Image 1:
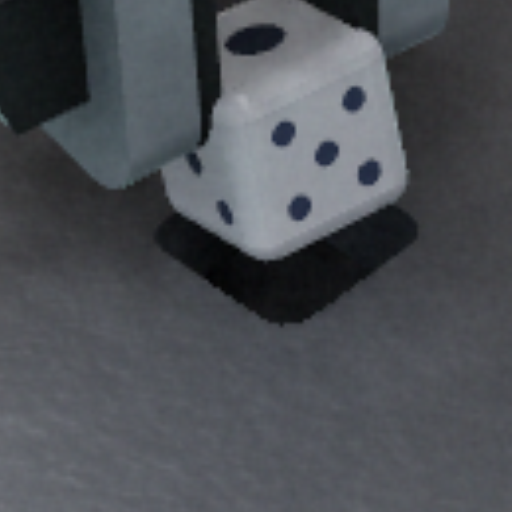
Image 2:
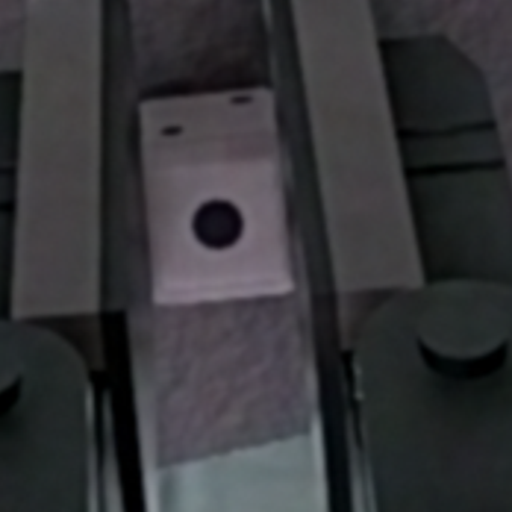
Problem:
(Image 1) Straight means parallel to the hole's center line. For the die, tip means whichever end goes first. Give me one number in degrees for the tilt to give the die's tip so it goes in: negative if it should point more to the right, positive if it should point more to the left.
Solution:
+8°
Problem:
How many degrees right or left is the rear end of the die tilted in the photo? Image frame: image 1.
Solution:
8° left.
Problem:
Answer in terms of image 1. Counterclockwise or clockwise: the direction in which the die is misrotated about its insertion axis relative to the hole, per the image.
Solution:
clockwise
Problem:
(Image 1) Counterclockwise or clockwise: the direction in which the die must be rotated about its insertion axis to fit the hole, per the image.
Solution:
counterclockwise
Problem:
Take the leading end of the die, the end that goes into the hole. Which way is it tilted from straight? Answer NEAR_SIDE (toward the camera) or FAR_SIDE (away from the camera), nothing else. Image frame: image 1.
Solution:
NEAR_SIDE
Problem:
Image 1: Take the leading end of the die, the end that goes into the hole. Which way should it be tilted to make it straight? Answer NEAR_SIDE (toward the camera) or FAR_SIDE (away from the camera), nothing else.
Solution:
FAR_SIDE
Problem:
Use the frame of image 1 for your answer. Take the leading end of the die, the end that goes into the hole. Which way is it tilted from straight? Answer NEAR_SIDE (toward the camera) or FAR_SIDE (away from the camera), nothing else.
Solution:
NEAR_SIDE
